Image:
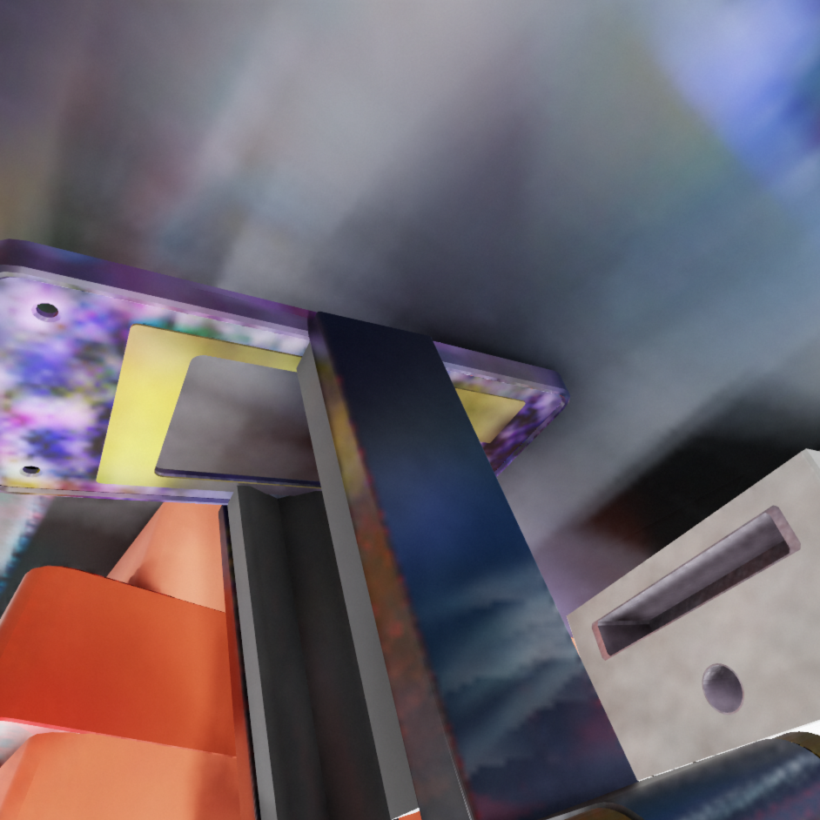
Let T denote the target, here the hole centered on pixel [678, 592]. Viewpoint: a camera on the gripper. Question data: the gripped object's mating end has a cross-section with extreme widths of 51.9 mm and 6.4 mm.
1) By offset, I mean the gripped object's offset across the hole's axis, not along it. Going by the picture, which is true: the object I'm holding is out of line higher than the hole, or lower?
higher

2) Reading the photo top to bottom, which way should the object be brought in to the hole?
Toward the bottom

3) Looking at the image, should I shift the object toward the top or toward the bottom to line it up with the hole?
Shift it toward the bottom of the image.

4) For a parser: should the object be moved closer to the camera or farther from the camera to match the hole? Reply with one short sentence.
It should be moved closer to the camera.

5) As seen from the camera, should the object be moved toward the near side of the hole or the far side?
near

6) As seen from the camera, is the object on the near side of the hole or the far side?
far

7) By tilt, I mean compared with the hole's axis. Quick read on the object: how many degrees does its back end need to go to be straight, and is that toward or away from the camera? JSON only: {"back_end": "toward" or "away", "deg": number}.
{"back_end": "away", "deg": 5}
